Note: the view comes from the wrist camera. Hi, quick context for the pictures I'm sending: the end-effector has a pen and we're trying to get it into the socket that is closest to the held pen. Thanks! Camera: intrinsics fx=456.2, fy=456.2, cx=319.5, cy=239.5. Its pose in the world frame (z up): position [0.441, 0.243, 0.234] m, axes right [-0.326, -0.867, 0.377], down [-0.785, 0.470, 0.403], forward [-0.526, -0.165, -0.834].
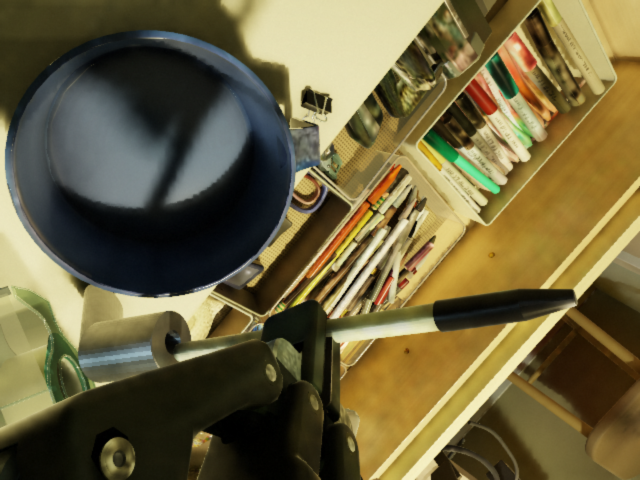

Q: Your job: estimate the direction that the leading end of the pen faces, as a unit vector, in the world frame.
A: [-0.21, 0.71, -0.68]

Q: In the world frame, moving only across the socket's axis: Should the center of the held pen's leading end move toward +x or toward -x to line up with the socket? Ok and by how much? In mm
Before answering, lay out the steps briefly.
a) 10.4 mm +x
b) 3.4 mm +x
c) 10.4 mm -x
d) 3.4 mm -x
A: Move toward the bottom of the picture ≈ -4.7 mm, along [-0.71, 0.38, 0.60]
Move further from the camera ≈ -0.1 mm, along [-0.71, -0.38, -0.60]
x: -4.7 × -0.71 + -0.1 × -0.71 = 3.4 mm
Final answer: b

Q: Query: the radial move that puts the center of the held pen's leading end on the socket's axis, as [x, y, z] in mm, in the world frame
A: [3.4, -1.7, -2.8]

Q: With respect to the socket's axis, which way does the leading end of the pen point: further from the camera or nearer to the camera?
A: Further

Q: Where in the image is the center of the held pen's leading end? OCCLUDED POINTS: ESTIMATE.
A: (180, 352)

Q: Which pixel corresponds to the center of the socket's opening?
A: (173, 342)

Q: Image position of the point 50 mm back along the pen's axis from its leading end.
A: (266, 340)

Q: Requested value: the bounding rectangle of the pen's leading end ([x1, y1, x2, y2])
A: [172, 342, 188, 361]

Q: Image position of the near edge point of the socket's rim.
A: (164, 343)

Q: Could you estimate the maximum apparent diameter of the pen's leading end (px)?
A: 19 px

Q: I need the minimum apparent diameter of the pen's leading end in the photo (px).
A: 15 px

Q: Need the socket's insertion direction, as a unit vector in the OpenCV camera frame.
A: [-0.93, 0.18, 0.30]

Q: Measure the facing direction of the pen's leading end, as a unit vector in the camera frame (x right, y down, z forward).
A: [-0.80, 0.23, 0.56]

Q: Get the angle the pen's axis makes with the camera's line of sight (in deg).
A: 37°

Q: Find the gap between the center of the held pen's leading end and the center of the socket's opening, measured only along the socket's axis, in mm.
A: 3.5 mm

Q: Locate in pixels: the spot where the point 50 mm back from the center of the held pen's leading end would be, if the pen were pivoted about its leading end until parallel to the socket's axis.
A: (287, 338)

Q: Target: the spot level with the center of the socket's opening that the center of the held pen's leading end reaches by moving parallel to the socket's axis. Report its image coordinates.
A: (173, 353)
